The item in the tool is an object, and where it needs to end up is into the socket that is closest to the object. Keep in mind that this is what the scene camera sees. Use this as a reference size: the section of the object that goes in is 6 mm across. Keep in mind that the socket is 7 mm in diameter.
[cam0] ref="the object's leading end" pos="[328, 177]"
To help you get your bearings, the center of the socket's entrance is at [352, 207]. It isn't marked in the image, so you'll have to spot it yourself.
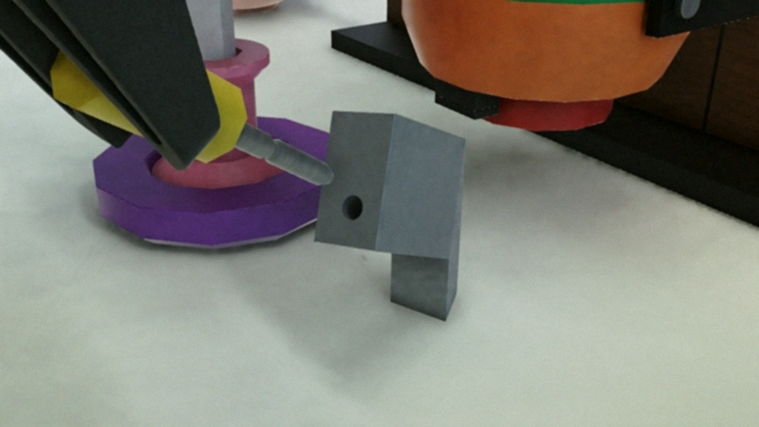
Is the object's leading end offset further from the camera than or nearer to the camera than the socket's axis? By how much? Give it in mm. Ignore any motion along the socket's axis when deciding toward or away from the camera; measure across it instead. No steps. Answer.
3.6 mm nearer
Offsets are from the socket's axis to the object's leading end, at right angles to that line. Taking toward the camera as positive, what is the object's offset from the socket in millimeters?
3.6 mm
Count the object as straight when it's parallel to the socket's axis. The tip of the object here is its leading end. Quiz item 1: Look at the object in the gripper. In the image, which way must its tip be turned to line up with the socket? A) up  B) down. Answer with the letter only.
A
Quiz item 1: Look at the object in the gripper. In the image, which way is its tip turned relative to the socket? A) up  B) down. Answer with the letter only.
B
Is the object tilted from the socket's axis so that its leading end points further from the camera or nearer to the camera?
further
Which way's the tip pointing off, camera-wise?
Away from the camera.
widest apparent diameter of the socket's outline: 25 px
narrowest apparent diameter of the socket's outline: 20 px
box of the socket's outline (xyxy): [342, 195, 362, 220]
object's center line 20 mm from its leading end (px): [285, 156]
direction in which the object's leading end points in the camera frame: [0.46, 0.21, 0.86]
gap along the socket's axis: 17.9 mm
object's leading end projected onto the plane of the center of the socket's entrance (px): [367, 186]
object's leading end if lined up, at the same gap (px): [312, 200]
